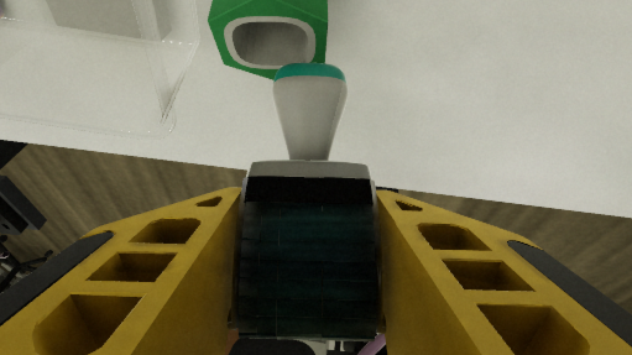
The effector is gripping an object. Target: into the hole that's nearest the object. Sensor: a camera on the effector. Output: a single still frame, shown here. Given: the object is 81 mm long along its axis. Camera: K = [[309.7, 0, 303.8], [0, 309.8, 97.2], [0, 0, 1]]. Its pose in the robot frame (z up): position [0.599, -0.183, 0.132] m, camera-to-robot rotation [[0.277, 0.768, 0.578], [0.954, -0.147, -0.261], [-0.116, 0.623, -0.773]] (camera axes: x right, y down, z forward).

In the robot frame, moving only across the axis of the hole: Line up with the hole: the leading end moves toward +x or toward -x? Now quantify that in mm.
-x, 9.4 mm

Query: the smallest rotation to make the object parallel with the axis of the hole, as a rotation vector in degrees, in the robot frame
[0, 1, 0]

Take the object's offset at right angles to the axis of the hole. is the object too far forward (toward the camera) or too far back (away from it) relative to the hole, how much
too far back, 4.8 mm

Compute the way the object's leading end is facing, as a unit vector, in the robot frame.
[-0.33, 0.01, -0.94]

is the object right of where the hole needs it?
yes

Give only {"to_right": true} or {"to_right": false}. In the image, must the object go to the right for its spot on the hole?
{"to_right": false}

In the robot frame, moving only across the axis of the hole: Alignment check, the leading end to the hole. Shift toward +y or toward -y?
-y

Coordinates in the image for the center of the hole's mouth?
(271, 45)

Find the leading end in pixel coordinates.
(310, 74)

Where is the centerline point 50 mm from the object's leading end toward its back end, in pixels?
(308, 210)

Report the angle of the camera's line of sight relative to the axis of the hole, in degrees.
49°

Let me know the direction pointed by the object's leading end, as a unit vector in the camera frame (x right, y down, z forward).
[0.02, -0.84, 0.53]

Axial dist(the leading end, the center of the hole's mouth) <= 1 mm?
no

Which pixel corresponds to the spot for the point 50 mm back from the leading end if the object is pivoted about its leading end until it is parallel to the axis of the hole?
(309, 210)

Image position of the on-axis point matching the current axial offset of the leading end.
(269, 65)

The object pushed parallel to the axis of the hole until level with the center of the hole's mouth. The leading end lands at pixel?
(310, 55)
